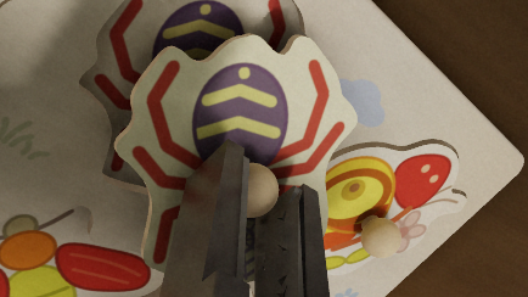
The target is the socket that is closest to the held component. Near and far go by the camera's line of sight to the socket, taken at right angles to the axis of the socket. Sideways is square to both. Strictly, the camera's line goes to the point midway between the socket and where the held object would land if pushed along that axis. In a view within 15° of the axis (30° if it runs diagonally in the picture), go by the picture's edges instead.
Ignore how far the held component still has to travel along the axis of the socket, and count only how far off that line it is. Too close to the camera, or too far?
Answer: Too far.

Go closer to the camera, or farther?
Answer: Closer.

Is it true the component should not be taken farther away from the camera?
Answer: Yes

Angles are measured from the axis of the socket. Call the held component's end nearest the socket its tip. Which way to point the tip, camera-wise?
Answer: Toward the camera.
